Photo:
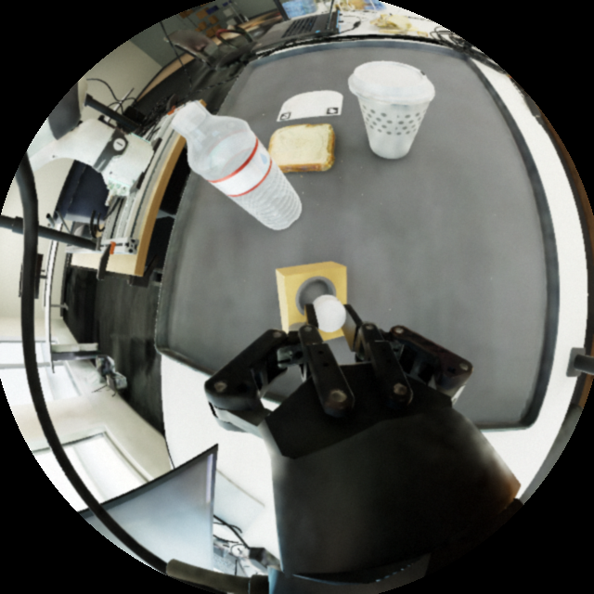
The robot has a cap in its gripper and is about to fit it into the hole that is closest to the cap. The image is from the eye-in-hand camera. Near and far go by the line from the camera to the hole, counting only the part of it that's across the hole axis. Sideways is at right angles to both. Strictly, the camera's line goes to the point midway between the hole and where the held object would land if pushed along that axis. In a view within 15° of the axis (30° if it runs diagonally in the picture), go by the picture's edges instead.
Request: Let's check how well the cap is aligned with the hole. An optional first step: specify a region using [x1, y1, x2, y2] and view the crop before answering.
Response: [260, 240, 360, 340]
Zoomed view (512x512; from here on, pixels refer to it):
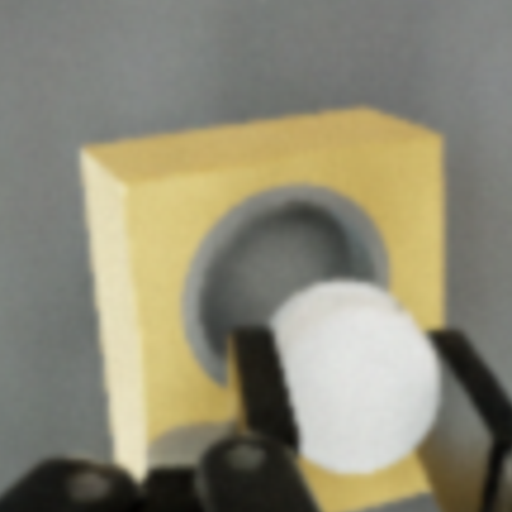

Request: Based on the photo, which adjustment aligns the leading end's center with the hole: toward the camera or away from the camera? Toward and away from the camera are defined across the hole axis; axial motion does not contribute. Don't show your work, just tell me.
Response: Toward

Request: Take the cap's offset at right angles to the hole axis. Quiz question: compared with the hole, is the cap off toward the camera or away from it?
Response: Away from it

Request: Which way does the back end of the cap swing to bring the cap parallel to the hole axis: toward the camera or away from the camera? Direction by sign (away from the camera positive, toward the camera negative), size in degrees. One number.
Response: 16

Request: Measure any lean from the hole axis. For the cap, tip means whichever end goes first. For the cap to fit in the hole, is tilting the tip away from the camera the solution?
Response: No

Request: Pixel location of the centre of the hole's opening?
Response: (290, 296)

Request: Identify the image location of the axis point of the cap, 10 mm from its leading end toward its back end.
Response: (352, 381)

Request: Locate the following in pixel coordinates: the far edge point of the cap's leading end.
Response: (399, 416)

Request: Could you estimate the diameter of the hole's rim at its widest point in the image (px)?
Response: 192

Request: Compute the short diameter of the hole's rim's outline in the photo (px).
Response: 166

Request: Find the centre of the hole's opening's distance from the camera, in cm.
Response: 18.3 cm

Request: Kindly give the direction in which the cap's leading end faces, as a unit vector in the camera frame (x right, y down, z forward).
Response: [-0.05, -0.20, 0.98]

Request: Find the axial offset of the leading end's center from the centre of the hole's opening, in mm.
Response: 14

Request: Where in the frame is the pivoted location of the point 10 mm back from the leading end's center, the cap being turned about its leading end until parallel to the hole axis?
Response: (367, 388)

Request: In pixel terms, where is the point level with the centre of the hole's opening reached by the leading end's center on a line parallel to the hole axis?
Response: (304, 333)
